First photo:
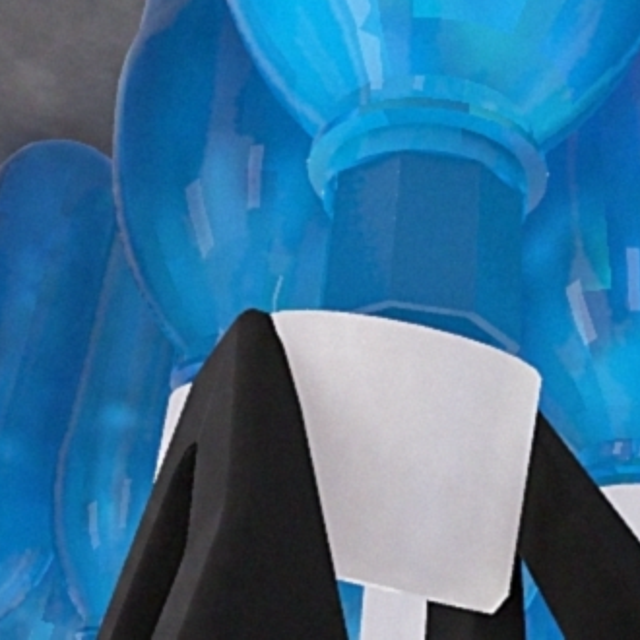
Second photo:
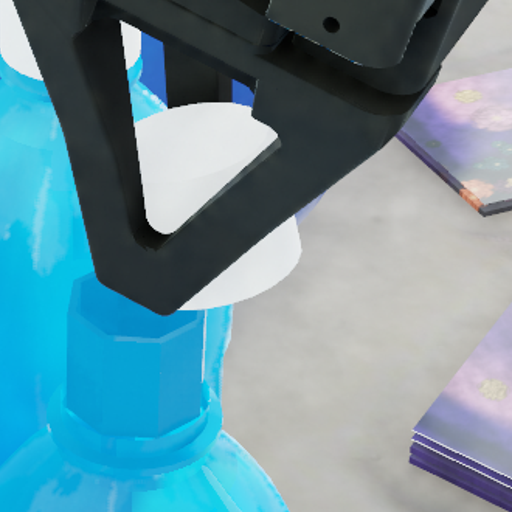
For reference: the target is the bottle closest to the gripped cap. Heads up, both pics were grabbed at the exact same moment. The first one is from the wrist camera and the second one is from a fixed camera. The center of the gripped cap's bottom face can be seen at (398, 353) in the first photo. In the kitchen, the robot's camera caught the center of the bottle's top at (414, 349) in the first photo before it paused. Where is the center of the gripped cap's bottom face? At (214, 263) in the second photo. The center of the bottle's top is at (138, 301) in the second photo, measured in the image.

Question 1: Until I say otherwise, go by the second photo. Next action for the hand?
Swing the gripped cap's rear end 14° right and 6° towards the camera, pivoting on its leading end. Move the gripped cap 13.0 mm left and 2.8 mm towards the camera. Then push it straight on.
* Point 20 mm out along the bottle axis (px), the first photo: (403, 512)
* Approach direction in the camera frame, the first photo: [0.12, -0.83, 0.54]
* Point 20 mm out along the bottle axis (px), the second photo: (140, 205)
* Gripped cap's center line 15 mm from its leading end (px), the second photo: (197, 187)
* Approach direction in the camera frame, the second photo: [-0.05, 0.83, 0.55]
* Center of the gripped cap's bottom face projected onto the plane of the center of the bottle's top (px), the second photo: (213, 294)
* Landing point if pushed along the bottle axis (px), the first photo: (402, 298)
